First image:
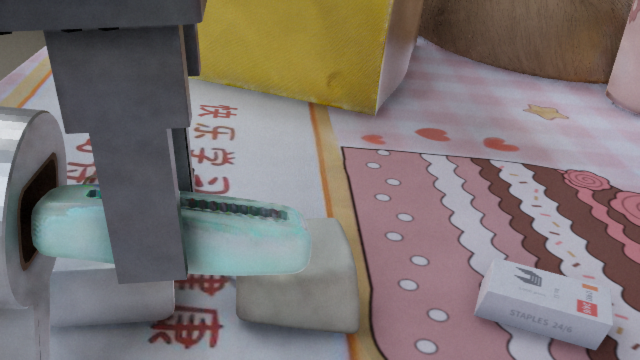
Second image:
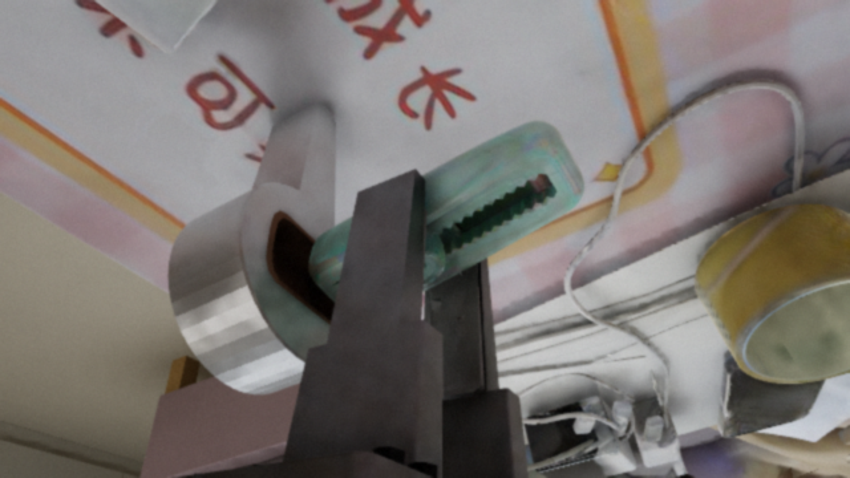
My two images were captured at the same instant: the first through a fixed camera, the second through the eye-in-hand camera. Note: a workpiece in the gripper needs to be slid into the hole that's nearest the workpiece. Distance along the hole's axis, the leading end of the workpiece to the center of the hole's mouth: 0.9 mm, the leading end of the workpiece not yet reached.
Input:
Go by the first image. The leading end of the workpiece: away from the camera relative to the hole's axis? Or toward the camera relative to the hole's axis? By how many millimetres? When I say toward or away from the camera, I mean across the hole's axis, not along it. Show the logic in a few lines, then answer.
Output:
The first image: leading end at (36, 216), hole at (40, 209)
The second image: leading end at (328, 285), hole at (311, 272)
Let g be the gap along the axis, d the offset away from the first image's camera, and s the offset downward in the first image
s ≈ 2.0 mm
In the first image it looks -0.7 mm out along the axis: 0.96 g + 0.28 d = -0.7
In the second image it looks 4.9 mm across the axis (down is positive): -0.96 d - 0.27 s = 4.9
Solving: g = 0.9 mm, d = -5.7 mm
=> 5.7 mm toward
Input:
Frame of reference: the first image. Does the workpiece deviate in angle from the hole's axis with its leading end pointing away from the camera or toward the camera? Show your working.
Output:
If it were straight, the workpiece would be seen about 74° from end-on
It's seen about 79° from end-on
Its tail end leans 79 - 74 = 5° away from the camera, so its leading end points toward the camera
=> Toward
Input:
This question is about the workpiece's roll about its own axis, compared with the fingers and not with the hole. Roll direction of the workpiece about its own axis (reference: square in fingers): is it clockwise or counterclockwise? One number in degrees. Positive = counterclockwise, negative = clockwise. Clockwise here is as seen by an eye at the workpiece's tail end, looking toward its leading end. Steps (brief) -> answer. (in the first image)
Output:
Across its leading end, its midline runs from (35, 238) to (37, 195)
Square in the fingers, that would run from (36, 236) to (36, 196)
So it's rolled about 12° clockwise
=> -12
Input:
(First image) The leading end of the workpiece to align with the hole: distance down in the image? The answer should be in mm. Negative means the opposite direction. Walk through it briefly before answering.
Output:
Leading end at (36, 216), hole at (40, 209)
Gap along the axis ≈ 0.9 mm
Pushed straight in, it lands at (32, 216)
Its miss has a component of 8.1 px down in the image
Scale that way ≈ 3.94 px/mm
Offset = 8.1 / 3.94 = 2.1 mm
=> -2.1
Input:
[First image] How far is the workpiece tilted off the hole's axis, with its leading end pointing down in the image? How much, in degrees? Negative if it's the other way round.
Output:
-1
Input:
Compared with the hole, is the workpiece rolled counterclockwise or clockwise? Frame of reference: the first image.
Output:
Clockwise
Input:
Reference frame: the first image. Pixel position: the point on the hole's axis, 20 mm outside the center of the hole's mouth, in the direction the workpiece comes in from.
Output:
(118, 215)
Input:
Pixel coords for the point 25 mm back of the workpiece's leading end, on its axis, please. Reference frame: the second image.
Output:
(406, 243)
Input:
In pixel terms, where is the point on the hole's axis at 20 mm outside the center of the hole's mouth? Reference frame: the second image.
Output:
(377, 244)
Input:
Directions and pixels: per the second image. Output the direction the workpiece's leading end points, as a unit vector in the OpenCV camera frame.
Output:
[-0.84, 0.45, 0.32]
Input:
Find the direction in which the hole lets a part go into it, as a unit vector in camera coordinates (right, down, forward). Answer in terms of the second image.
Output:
[-0.88, 0.37, 0.30]
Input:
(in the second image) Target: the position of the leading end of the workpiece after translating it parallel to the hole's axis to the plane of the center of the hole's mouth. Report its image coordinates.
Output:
(325, 286)
